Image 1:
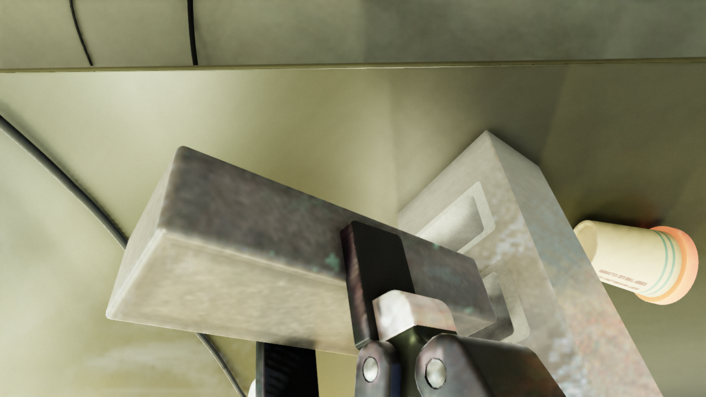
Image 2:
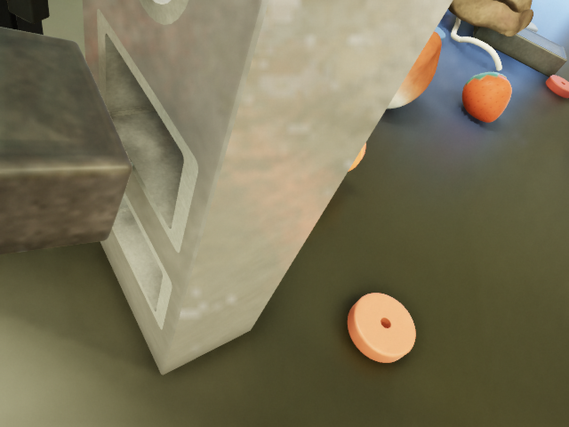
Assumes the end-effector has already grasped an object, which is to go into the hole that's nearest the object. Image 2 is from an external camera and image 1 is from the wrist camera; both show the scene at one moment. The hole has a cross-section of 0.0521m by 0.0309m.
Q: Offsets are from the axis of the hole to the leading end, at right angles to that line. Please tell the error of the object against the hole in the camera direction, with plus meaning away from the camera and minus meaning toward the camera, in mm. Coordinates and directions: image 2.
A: +2 mm

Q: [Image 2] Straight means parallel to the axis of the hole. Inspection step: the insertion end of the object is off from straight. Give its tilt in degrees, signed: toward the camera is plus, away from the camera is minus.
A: -6°

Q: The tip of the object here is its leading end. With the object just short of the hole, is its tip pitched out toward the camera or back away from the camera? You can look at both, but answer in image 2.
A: Back away from the camera

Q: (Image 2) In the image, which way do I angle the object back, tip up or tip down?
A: Tip up

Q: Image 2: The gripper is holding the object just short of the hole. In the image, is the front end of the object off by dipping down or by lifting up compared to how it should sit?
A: down
